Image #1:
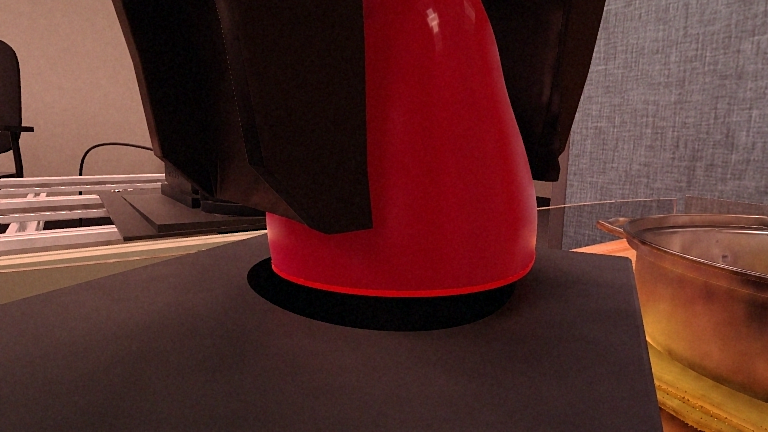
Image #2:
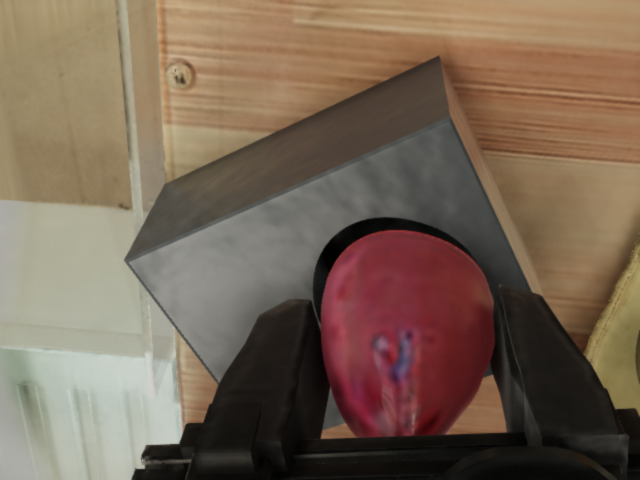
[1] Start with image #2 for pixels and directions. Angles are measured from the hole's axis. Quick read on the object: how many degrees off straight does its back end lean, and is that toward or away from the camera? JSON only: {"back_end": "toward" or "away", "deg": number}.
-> {"back_end": "toward", "deg": 4}
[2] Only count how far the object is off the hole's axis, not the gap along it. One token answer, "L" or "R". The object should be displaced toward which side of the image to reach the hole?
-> L
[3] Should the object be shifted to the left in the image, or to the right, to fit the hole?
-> It should be shifted to the left.
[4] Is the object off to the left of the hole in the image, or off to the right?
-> It's off to the right.
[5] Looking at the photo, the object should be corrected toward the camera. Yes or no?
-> Yes
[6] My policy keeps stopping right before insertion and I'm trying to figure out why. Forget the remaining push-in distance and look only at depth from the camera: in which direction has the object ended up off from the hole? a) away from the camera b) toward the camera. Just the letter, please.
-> a
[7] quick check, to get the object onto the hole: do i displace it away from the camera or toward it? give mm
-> toward the camera, 2.3 mm
